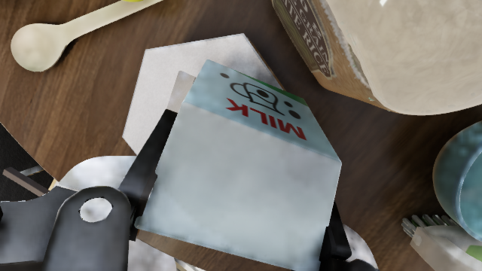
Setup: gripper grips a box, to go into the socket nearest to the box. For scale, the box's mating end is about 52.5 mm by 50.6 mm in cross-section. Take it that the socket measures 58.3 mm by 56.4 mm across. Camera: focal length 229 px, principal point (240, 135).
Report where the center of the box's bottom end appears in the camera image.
(237, 121)
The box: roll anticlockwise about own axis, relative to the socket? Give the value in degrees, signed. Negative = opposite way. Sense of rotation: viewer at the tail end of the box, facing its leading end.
-1
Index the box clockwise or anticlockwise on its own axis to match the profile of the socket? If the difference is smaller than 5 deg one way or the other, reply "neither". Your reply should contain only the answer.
neither
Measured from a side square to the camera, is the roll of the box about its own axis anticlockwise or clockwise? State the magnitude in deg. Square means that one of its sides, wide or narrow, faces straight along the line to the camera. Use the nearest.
Clockwise, 20 deg
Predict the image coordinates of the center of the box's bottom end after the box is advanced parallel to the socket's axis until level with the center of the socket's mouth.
(243, 115)
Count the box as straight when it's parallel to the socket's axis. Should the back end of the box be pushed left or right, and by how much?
Left, 9°
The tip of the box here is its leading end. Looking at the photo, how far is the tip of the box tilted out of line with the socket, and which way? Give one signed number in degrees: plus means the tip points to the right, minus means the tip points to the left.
-9°
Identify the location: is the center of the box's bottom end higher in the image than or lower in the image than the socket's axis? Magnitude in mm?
Higher, 9.9 mm
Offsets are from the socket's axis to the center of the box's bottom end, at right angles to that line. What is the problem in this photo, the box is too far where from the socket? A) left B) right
B
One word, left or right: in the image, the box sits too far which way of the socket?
right
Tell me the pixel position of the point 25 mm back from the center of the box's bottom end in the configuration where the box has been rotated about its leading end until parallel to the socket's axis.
(227, 131)
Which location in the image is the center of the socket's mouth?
(205, 130)
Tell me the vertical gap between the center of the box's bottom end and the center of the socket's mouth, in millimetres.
17.1 mm
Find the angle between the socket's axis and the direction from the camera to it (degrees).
23 deg
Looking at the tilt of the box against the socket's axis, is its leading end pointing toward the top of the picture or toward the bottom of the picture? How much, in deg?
Up, 16 deg
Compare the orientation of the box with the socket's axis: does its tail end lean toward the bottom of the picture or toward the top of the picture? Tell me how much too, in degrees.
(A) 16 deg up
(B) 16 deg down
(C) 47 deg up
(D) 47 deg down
B
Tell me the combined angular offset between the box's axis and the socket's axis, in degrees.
19 deg
